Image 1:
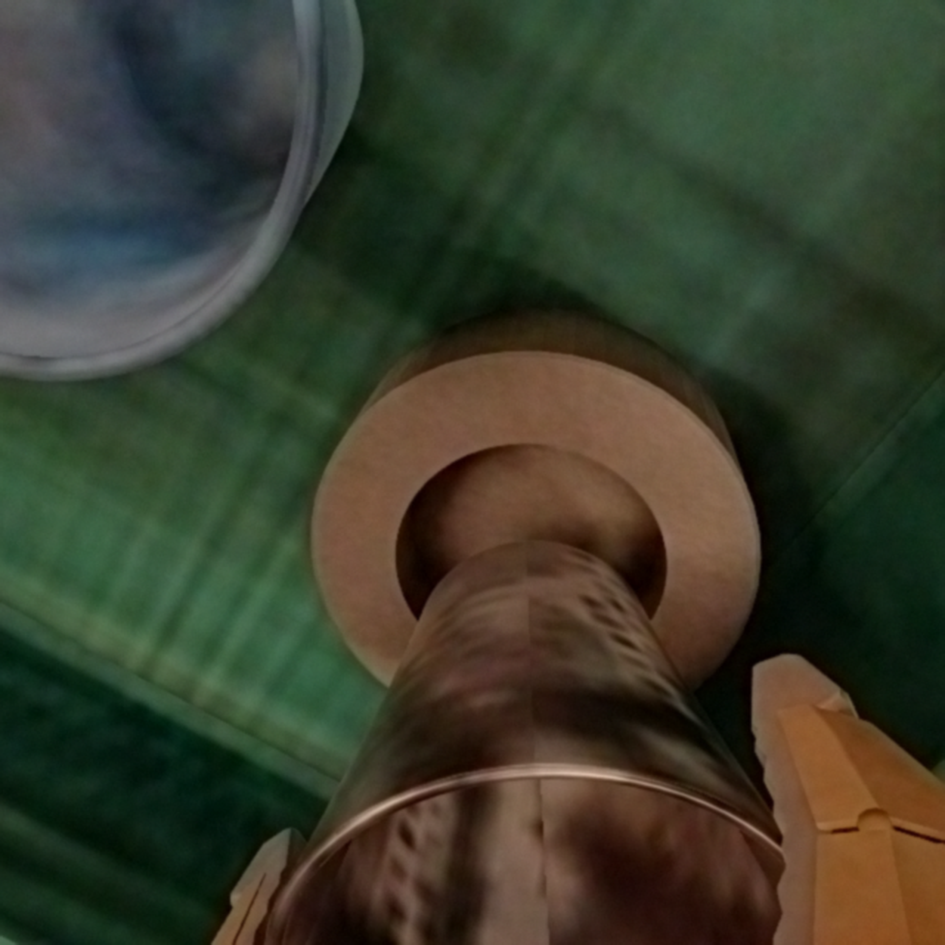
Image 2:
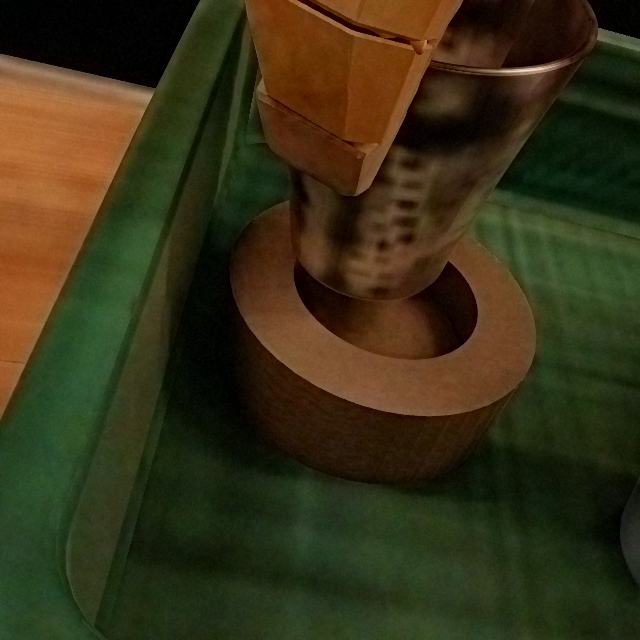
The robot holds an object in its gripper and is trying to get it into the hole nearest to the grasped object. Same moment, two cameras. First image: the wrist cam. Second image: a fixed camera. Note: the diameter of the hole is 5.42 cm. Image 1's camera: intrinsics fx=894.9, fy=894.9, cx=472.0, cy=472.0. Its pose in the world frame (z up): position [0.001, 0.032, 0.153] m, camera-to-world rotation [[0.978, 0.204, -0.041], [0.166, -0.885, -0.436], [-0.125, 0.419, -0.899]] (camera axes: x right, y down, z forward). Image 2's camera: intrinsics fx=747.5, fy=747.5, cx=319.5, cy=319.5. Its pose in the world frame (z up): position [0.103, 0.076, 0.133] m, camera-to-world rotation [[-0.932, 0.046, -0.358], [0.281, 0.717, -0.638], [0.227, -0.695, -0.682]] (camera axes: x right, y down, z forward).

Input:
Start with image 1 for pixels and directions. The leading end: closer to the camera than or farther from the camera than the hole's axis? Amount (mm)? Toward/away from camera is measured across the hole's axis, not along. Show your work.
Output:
Image 1: leading end at (531, 632), hole at (528, 568)
Image 2: leading end at (366, 249), hole at (387, 287)
Let g be the gap along the axis, d the offset away from image 1's camera, and s the offset to the right in image 1
s ≈ 2.2 mm
In image 1 it looks 12.7 mm out along the axis: 0.52 g + 0.86 d - 0.01 s = 12.7
In image 2 it looks 8.2 mm out along the axis: 0.78 g + 0.48 d - 0.4 s = 8.2
Solving: g = 4.0 mm, d = 12.3 mm
Answer: farther, 12.3 mm
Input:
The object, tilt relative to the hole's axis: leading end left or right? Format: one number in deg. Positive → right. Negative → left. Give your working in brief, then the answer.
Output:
Leading end at (531, 632)
50 mm back along its center line: (541, 822)
If it were straight, that would be at (510, 824)
The difference has a component of 30.6 px right
At about 6.66 px/mm, that's 30.6 / 6.66 = 4.6 mm
Its back end leans asin(4.6 / 50) = 5° that way, so its leading end points left
Answer: -5
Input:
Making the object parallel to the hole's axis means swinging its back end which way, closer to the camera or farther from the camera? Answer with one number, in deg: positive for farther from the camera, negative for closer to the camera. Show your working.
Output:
If it were straight, the object would be seen about 35° from end-on
It's seen about 34° from end-on
Its back end leans 35 - 34 = 1° closer to the camera, so its leading end points farther from the camera
Answer: 1
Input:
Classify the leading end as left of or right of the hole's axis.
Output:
right
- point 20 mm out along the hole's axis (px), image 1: (520, 625)
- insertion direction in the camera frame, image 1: [0.12, -0.42, 0.90]
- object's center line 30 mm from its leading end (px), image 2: (389, 164)
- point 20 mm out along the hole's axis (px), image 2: (408, 233)
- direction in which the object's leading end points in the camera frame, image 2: [-0.15, 0.67, 0.73]
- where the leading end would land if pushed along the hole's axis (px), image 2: (362, 259)
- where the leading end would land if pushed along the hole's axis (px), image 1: (532, 621)
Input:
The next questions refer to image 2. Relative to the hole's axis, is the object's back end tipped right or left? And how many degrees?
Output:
left, 3°
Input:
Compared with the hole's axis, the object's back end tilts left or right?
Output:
left
